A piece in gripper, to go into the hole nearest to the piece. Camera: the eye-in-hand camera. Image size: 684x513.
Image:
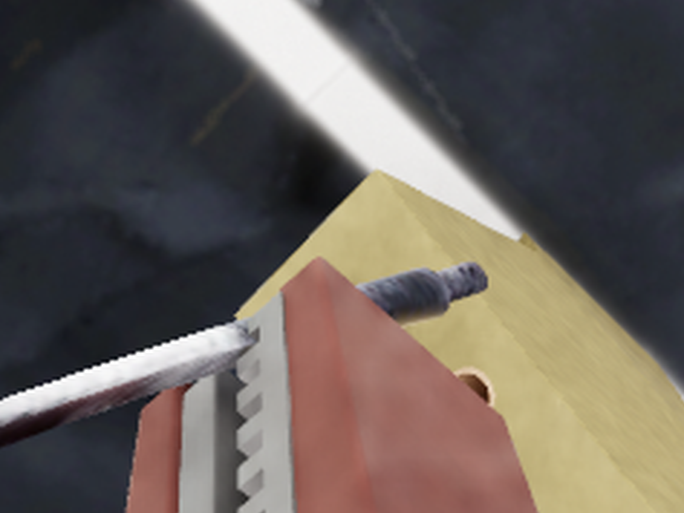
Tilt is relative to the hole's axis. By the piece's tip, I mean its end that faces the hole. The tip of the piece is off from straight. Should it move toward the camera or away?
toward

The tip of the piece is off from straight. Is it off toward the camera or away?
away
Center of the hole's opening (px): (464, 403)
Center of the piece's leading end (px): (476, 276)
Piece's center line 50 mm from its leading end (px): (147, 388)
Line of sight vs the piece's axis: 24.8°
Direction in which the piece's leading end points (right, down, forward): [0.37, -0.14, 0.92]
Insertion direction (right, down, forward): [0.44, 0.21, 0.87]
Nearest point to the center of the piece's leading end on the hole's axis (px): (434, 393)
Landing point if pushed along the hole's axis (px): (504, 289)
